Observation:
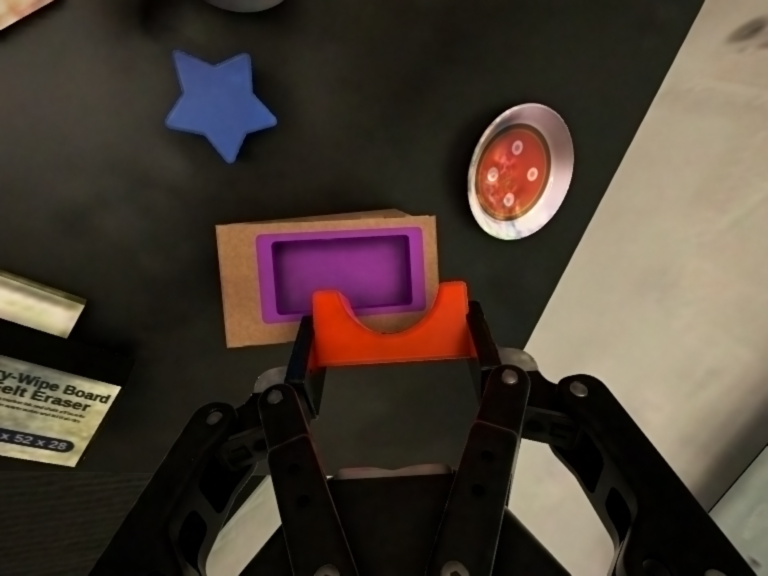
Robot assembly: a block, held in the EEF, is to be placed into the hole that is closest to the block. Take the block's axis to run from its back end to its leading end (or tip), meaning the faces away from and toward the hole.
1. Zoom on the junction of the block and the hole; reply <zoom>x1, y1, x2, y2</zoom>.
<zoom>180, 150, 520, 490</zoom>
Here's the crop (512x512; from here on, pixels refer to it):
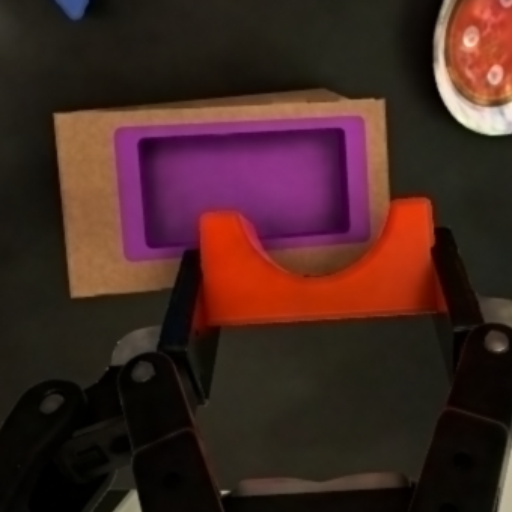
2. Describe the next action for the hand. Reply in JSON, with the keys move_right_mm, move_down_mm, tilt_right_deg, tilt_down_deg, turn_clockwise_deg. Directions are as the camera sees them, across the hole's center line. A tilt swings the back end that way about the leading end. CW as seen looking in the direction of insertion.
{"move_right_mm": -21.5, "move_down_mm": -24.1, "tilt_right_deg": 13, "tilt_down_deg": 13, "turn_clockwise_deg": -1}
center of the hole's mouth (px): (247, 187)
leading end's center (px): (321, 267)
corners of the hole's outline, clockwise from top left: (136, 137), (344, 127), (350, 232), (146, 249)
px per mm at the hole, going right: 3.1
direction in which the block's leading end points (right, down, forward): [0.06, 0.15, 0.99]
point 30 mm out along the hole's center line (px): (254, 190)
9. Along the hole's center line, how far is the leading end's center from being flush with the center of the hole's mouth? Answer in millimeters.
Can't tell exactly from nearly end-on: roughly 11 to 31 mm. A side view would settle it.
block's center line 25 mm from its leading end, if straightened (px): (339, 283)
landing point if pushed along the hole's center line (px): (313, 259)
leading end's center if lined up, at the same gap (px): (250, 188)
